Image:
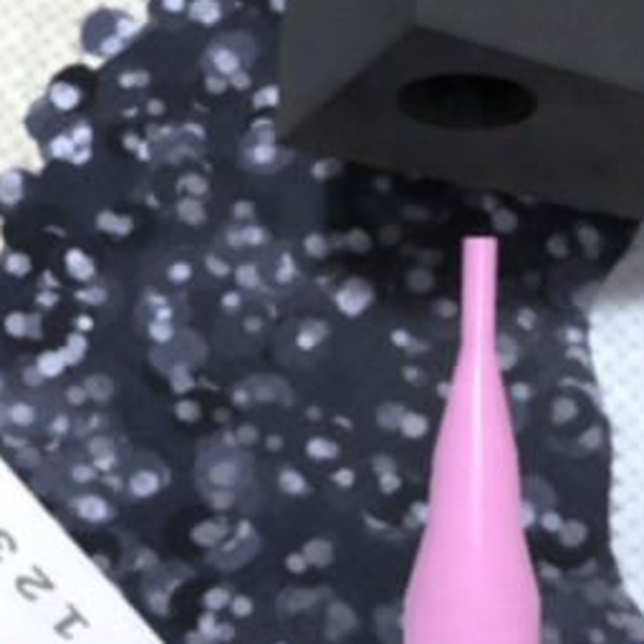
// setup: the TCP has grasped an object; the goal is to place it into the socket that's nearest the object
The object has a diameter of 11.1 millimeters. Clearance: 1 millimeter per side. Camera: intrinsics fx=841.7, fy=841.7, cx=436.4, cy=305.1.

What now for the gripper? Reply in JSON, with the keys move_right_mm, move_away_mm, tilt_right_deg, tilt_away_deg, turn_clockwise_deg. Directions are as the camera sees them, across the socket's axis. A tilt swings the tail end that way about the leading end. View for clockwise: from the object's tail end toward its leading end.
{"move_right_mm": -1.7, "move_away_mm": 3.1, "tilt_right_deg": -1, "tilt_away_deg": -6, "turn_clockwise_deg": 0}

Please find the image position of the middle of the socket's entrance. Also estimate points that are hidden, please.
(465, 104)

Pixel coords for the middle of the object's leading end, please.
(480, 239)

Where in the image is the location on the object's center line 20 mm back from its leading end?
(475, 477)

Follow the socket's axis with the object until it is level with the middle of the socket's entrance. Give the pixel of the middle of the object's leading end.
(485, 90)
